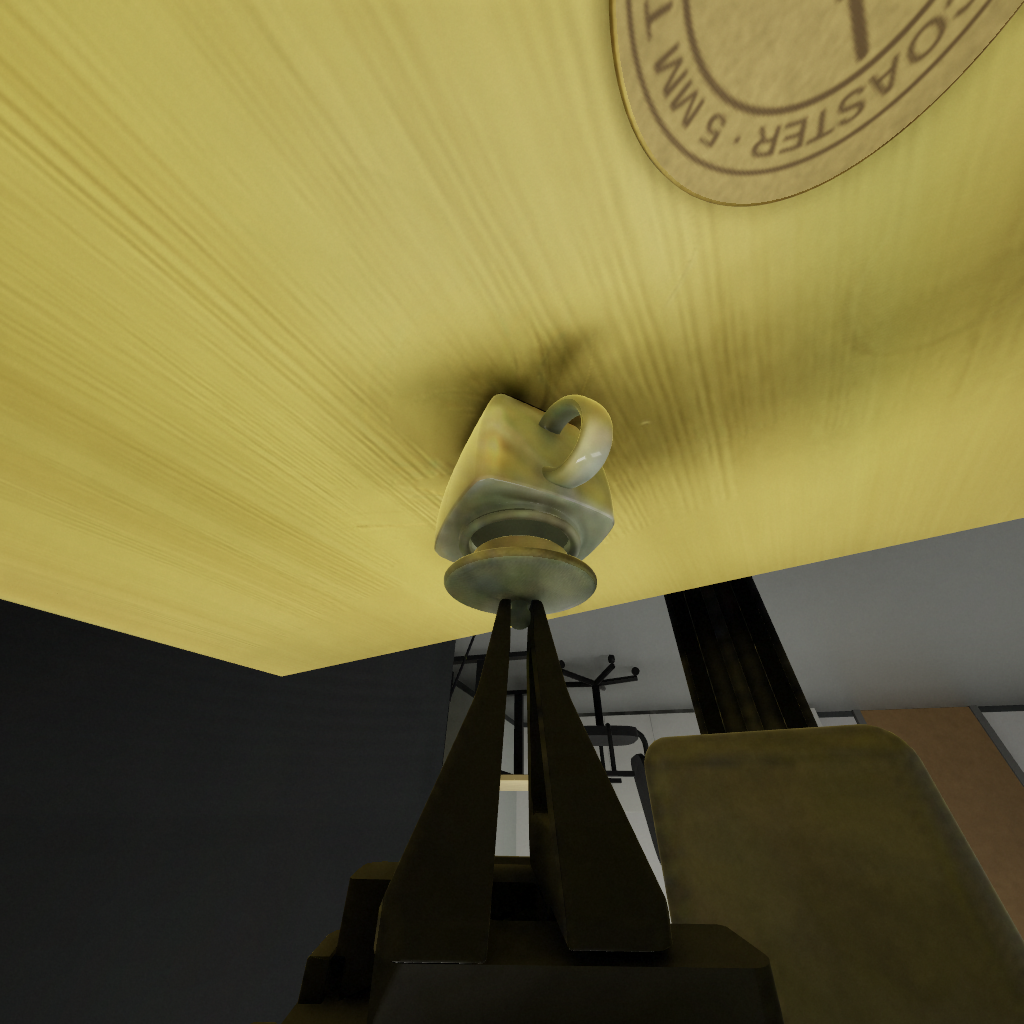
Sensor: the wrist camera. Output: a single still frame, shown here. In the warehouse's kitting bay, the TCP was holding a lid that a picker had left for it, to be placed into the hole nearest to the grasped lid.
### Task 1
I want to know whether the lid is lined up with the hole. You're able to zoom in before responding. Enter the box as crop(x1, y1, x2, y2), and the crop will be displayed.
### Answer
crop(410, 470, 630, 690)
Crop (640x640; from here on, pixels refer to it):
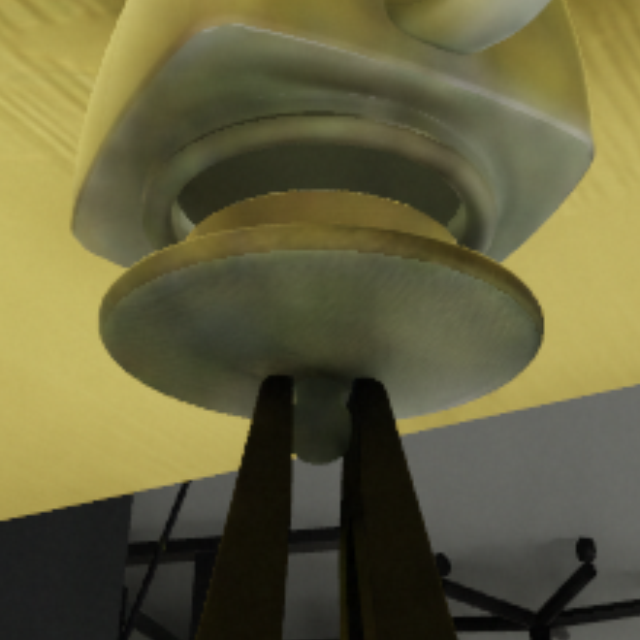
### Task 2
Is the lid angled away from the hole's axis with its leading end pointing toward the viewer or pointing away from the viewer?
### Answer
toward
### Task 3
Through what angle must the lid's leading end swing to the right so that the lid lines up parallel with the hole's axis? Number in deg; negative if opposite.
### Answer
-1
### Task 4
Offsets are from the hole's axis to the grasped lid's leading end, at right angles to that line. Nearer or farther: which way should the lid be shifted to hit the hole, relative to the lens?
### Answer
Farther
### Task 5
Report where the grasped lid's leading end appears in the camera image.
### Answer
(320,259)
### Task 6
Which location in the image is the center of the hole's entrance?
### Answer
(317,237)
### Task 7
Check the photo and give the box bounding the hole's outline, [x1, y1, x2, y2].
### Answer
[166, 145, 468, 311]
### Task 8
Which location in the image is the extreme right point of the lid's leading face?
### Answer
(460,261)
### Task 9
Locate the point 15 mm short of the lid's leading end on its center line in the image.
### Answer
(319,367)
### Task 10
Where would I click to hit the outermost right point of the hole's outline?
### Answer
(469,238)
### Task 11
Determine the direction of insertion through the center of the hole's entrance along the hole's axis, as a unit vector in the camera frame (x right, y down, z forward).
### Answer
[0.01, -0.78, 0.63]
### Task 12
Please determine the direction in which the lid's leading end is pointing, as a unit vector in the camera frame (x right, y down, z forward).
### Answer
[0.02, -0.82, 0.57]
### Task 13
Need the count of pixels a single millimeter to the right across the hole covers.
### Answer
7.4
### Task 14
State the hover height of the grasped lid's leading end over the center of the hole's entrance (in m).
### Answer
0.005 m
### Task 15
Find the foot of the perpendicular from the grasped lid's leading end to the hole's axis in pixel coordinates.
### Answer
(317,266)
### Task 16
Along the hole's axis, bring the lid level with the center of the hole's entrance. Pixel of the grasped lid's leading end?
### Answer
(320,230)
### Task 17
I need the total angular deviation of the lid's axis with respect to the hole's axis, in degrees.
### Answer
4°
